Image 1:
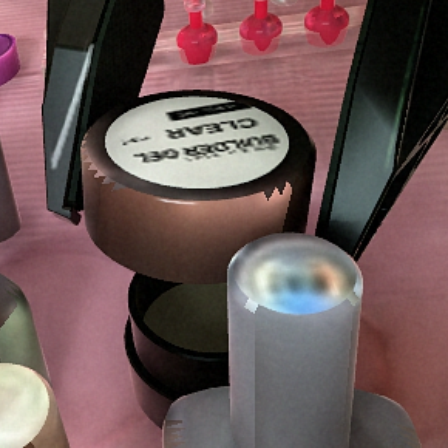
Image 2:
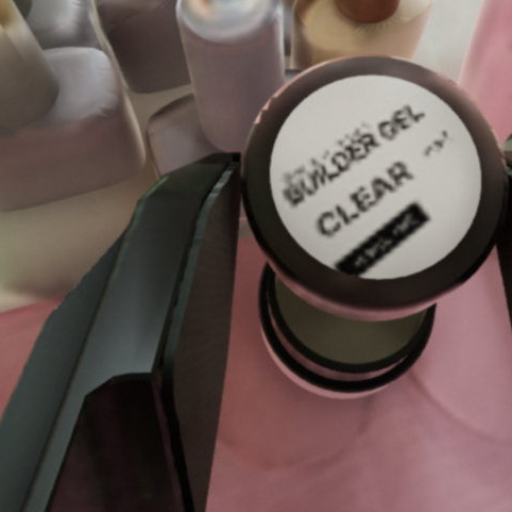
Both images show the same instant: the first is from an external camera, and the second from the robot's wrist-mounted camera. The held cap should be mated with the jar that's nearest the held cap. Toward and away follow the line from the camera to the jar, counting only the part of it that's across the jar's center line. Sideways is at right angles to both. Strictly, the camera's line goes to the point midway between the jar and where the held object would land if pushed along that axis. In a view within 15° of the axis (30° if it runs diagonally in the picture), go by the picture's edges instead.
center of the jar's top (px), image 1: [210, 293]
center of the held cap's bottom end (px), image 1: [191, 215]
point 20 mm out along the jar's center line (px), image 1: [203, 217]
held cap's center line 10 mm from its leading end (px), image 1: [192, 166]
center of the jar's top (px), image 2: [353, 281]
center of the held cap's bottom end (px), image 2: [368, 200]
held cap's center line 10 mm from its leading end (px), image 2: [373, 183]
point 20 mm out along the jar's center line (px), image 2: [366, 251]
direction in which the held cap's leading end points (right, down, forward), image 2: [-0.03, 0.35, 0.94]
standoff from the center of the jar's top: 26.2 mm
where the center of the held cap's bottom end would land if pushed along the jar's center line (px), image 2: [350, 247]
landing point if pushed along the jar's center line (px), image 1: [201, 317]
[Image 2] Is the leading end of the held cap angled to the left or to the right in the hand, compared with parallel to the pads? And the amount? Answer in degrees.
0°
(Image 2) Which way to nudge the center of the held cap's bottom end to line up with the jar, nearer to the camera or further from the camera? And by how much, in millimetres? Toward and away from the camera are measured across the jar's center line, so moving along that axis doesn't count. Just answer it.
nearer, 5.9 mm
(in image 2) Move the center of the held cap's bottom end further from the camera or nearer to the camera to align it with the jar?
nearer
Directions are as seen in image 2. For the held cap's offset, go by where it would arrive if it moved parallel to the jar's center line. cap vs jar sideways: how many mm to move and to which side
2.8 mm, right
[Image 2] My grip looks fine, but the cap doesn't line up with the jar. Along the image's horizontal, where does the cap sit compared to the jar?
To the left of it.
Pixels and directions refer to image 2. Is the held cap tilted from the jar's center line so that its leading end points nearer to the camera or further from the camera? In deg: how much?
further, 7°
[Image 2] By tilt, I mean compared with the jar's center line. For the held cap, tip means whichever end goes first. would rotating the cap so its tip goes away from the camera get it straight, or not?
no
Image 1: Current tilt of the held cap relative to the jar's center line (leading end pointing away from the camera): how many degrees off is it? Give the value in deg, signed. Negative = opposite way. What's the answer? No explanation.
-5
